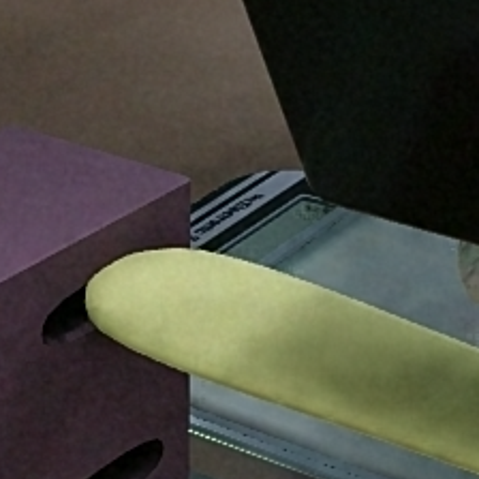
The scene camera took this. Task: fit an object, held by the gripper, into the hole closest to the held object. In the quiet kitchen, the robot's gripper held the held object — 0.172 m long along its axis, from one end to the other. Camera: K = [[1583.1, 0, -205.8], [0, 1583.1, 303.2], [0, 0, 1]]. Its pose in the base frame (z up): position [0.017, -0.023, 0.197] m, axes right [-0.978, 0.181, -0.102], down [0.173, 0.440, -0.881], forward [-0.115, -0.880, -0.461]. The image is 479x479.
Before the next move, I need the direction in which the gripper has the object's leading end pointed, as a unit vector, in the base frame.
[0.49, -0.87, 0.01]
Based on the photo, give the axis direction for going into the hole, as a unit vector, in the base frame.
[0.49, -0.87, 0.00]
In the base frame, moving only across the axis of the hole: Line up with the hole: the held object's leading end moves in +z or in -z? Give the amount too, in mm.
-z, 3.7 mm
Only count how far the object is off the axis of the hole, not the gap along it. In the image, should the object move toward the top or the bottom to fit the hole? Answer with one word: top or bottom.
bottom
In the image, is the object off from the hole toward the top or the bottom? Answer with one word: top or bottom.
top
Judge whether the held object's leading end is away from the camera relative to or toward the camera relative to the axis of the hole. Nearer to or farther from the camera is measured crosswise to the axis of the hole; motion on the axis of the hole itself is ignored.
toward
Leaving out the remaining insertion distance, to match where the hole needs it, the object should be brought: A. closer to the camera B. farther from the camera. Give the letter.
B
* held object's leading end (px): [105, 273]
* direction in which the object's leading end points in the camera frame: [-0.64, -0.30, 0.71]
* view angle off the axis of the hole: 54.8°
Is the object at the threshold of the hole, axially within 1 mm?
yes
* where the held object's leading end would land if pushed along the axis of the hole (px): [104, 272]
